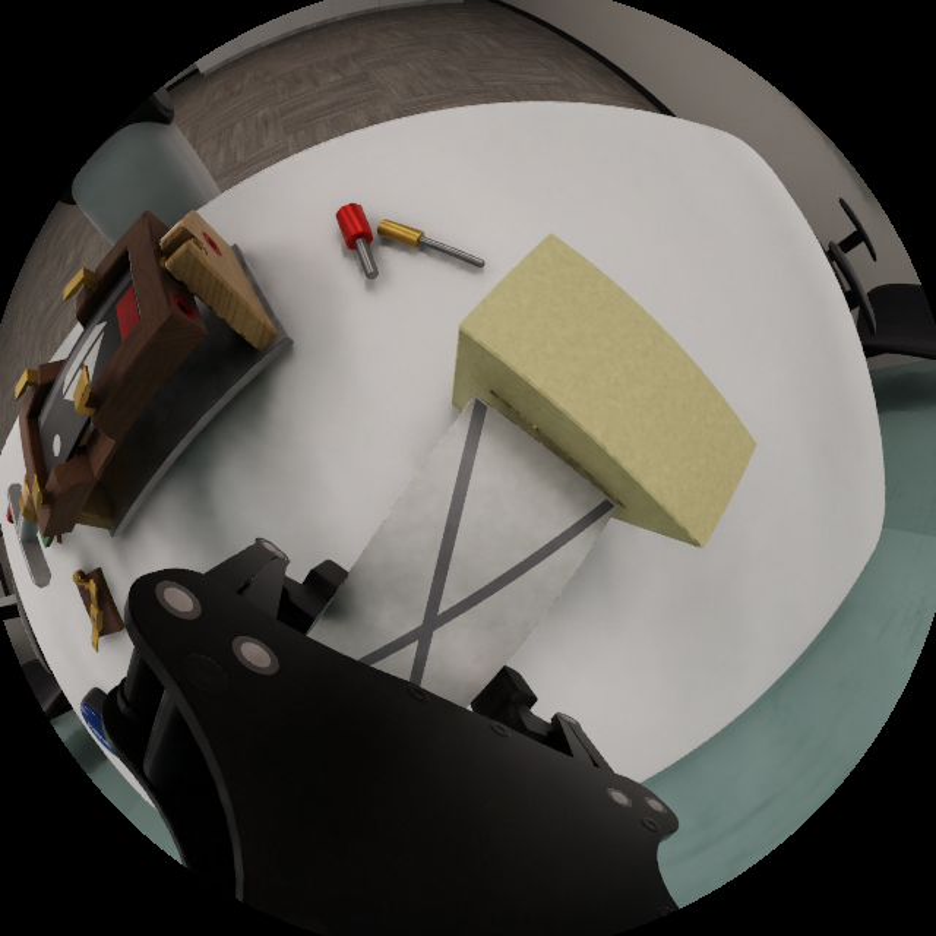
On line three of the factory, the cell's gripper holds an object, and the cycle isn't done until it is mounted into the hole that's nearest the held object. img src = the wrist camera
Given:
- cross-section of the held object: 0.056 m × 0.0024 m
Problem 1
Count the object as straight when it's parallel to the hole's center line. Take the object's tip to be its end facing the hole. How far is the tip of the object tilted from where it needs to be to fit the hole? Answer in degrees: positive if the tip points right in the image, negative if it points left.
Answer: -4°

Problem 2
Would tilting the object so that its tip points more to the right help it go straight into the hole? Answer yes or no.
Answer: yes

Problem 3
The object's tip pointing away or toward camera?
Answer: away

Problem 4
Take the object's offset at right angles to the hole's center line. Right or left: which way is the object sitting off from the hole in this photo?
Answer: left

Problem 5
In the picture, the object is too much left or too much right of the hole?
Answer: Too much left
